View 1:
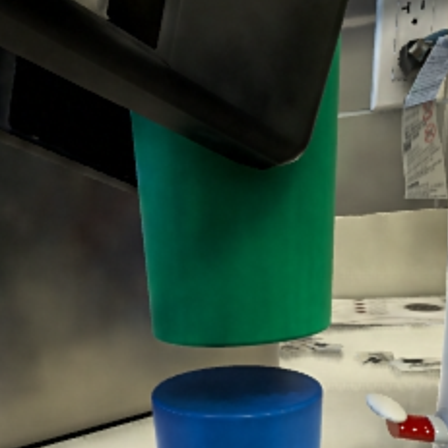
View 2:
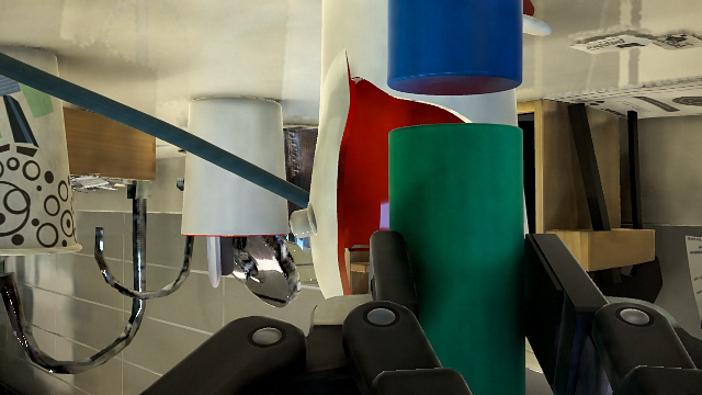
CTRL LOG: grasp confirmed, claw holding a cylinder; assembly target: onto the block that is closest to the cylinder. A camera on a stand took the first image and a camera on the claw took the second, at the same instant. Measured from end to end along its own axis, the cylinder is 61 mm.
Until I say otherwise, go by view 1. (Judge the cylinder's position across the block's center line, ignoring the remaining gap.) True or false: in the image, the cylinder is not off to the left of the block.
True
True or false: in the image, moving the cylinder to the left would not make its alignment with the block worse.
True
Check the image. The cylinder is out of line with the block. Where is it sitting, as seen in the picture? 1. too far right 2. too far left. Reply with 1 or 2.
1
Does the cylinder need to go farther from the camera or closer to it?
Closer to the camera, by 1.3 mm.
